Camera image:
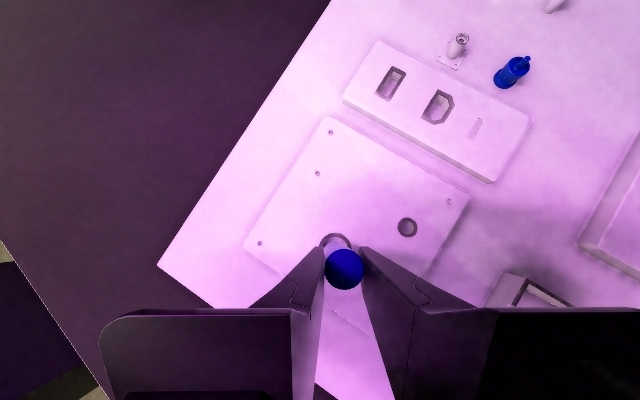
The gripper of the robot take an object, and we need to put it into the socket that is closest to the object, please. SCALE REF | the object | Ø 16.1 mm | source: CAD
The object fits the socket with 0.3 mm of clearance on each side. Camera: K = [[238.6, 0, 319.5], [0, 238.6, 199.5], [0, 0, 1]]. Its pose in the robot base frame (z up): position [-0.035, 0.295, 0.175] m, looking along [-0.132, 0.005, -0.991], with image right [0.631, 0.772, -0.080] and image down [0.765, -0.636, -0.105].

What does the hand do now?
Swing the object's tail end 5° left, pivoting on its leading end. Move the object 0.06 cm left and 0.16 cm toward the top of the picture. Then slide it straight in.
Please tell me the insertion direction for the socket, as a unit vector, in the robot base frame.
[0.00, 0.00, -1.00]
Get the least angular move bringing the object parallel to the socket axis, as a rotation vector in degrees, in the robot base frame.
[4, -3, 0]
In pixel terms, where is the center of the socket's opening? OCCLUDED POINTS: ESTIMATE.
[335, 249]
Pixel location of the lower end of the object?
[335, 254]
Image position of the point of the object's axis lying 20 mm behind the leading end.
[338, 259]
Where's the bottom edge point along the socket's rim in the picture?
[335, 263]
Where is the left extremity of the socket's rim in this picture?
[321, 249]
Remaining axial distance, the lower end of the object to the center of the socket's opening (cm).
Unclear when looking along the axis: probably 0.90 to 2.60 cm. A side view would help.
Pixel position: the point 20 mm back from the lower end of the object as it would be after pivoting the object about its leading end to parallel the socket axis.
[335, 259]
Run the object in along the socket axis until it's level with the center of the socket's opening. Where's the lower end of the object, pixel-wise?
[335, 252]
